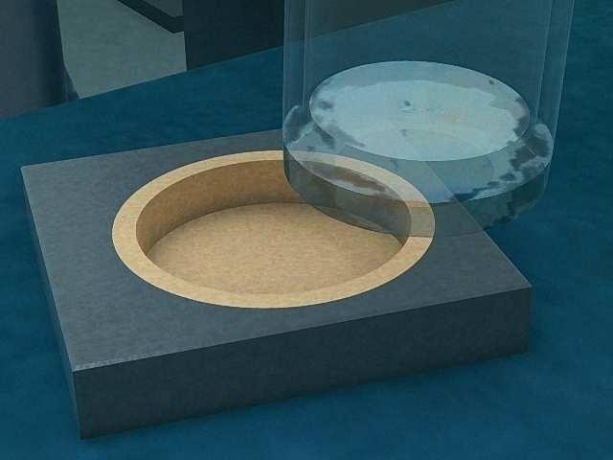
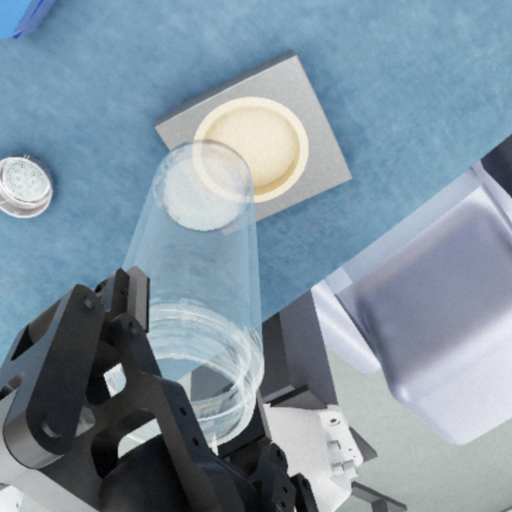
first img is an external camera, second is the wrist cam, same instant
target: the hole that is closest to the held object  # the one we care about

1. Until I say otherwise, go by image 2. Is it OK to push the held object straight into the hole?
No. Swing the held object's tail end 3 degrees right and 2 degrees farther from the camera, pivoting on its leading end. Shift the held object 33.7 mm right and 17.3 mm closer to the camera. Then slide it straight in.
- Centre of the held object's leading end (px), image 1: (414, 168)
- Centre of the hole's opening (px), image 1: (273, 220)
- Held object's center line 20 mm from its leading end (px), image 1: (419, 97)
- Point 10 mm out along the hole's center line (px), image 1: (272, 184)
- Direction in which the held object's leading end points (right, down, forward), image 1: [-0.02, 0.85, 0.53]
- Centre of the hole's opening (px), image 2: (250, 152)
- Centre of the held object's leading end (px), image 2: (203, 183)
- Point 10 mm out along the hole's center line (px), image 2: (252, 158)
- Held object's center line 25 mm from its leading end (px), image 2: (201, 200)
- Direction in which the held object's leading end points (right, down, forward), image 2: [0.05, -0.57, 0.82]
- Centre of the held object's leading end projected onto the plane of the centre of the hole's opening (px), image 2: (203, 179)
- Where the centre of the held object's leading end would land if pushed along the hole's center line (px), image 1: (413, 193)
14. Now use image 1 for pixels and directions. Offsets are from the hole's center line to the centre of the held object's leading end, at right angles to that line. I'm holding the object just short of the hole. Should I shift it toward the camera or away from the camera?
I should shift it toward the camera.
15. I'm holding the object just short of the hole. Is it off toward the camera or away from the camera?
It's off away from the camera.
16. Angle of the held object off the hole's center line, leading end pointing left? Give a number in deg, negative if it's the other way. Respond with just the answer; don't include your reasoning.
3
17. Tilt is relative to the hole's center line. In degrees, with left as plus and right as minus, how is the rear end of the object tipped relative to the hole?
-3°
